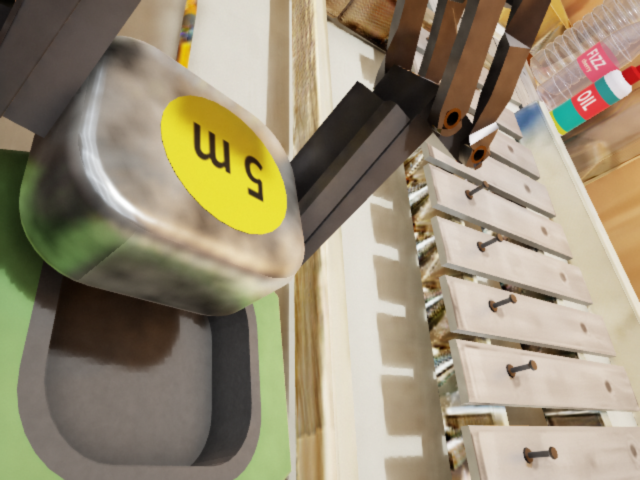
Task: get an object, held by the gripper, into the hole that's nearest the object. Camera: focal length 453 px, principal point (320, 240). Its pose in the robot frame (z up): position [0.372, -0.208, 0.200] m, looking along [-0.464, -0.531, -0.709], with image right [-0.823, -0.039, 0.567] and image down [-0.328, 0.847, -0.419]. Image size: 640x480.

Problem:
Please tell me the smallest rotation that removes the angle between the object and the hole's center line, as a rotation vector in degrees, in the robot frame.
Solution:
[-1, -10, -2]
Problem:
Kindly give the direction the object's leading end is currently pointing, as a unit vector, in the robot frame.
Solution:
[0.24, 0.14, -0.96]
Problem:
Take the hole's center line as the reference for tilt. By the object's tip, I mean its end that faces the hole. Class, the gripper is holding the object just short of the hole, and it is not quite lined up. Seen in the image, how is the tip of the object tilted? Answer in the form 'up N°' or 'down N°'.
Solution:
down 8°
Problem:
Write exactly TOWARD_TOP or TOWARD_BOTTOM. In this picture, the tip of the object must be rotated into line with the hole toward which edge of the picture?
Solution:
TOWARD_TOP
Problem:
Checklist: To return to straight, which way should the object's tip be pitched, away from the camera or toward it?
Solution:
The tip should be pitched 7° toward the camera.
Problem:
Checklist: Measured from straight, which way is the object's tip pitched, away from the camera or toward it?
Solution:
The tip is pitched 7° away from the camera.
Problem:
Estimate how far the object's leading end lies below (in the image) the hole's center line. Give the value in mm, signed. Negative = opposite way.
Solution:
-34.1
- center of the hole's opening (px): (173, 342)
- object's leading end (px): (151, 211)
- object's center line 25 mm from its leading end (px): (211, 161)
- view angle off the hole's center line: 47 degrees
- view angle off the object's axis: 46 degrees
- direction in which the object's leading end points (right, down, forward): [-0.75, 0.44, 0.49]
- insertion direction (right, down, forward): [-0.86, 0.35, 0.38]
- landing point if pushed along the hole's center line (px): (128, 223)
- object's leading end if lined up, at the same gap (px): (198, 333)
